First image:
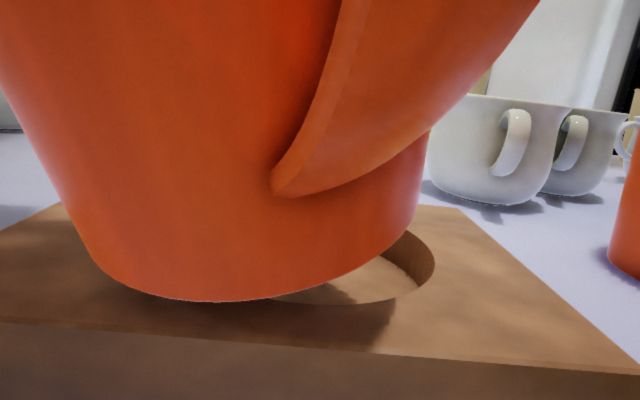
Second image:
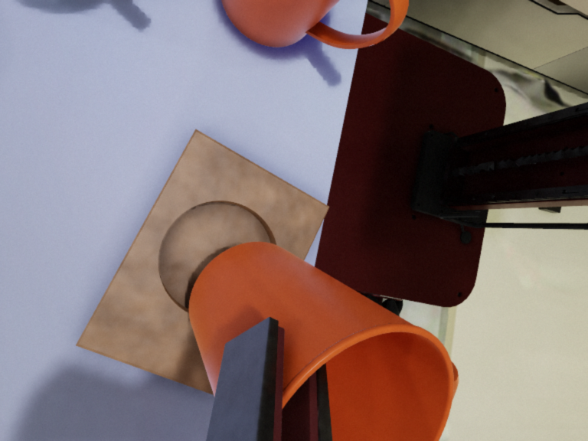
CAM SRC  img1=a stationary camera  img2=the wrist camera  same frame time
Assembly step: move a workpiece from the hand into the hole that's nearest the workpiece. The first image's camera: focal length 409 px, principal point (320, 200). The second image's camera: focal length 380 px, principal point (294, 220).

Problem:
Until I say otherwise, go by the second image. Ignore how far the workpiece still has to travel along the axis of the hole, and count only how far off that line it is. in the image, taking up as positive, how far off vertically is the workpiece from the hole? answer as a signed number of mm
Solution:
-20.4 mm
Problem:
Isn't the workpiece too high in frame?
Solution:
No
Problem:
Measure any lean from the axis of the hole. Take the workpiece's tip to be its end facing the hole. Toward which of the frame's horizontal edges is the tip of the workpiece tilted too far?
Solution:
Toward the top edge
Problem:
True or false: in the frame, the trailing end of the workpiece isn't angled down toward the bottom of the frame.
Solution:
False
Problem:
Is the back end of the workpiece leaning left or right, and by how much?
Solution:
Right, 8°
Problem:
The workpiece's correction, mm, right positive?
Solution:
-13.0 mm
